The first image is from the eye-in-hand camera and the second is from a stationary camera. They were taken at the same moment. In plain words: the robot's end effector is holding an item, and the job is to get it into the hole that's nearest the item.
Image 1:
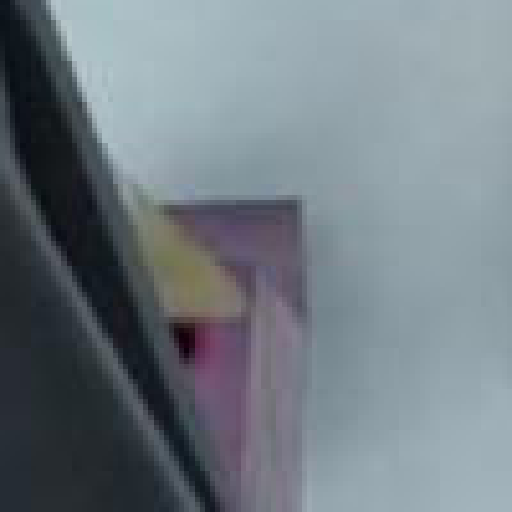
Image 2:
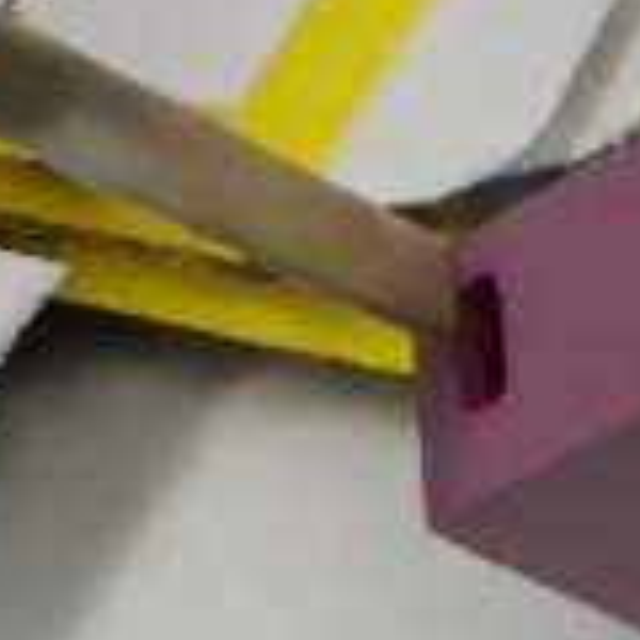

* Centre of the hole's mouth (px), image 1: (131, 337)
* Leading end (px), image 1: (194, 303)
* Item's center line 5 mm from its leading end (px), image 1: (172, 282)
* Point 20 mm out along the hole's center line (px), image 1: (48, 253)
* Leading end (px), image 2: (437, 291)
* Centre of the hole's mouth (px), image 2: (479, 342)
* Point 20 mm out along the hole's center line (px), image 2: (170, 174)
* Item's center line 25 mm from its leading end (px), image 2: (39, 95)
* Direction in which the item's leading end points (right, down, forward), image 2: [0.53, 0.34, 0.78]
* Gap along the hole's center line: 1 mm
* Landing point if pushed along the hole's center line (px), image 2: (446, 297)
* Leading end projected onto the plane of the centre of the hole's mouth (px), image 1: (196, 305)

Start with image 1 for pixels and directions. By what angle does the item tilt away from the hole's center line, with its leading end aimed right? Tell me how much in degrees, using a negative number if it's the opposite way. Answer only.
3

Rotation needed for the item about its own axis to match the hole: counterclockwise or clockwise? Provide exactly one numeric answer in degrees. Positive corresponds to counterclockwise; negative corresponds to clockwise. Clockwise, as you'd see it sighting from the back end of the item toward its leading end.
-1

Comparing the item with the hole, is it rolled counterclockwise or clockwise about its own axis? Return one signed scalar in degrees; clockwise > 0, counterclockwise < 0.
-1

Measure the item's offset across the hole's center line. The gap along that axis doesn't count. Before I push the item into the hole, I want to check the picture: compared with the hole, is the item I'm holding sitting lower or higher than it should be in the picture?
higher

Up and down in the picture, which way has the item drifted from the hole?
Up

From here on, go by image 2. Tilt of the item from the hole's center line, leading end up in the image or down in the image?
Up

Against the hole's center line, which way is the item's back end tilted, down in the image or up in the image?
Down
